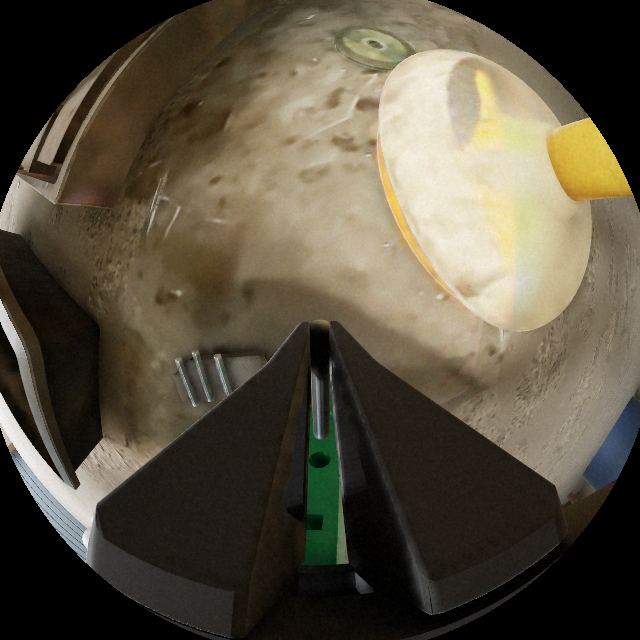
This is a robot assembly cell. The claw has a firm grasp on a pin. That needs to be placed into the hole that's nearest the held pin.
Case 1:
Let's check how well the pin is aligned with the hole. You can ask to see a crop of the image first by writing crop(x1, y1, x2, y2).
crop(250, 350, 390, 490)
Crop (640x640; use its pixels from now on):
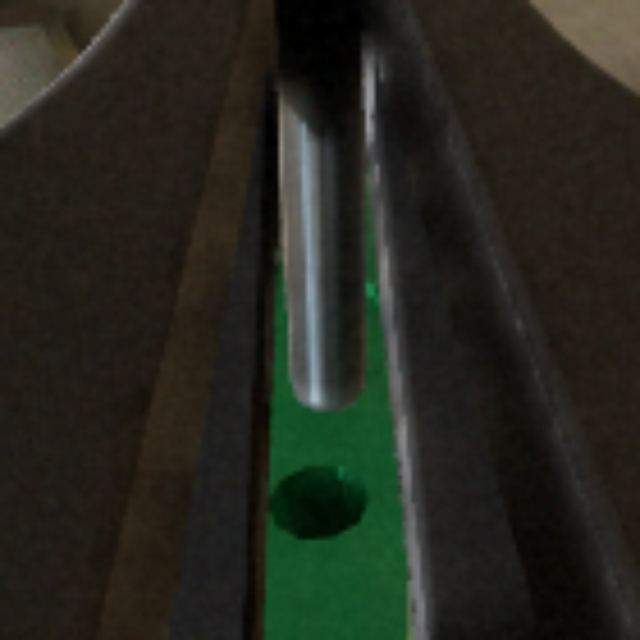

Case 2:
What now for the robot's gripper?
Tilt the pin's rear end 6.1° left, pivoting on its leading end. Shift the pin 3.3 mm left and 3.9 mm farther from the camera. Then guide it straight in.
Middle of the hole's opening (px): (318, 501)
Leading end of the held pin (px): (329, 393)
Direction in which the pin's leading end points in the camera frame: [0.02, 0.96, 0.28]
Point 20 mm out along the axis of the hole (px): (292, 380)
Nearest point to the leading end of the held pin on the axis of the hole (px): (291, 374)
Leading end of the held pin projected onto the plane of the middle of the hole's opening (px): (353, 520)
